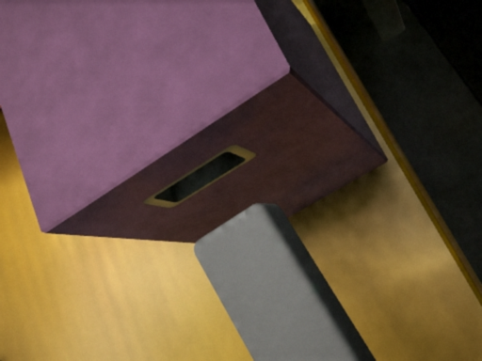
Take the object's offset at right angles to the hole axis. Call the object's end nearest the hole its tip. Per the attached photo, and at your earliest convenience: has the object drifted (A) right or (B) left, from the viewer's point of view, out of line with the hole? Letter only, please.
A
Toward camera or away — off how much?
2 mm toward the camera.
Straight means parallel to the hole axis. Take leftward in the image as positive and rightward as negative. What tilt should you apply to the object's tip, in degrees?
-6°
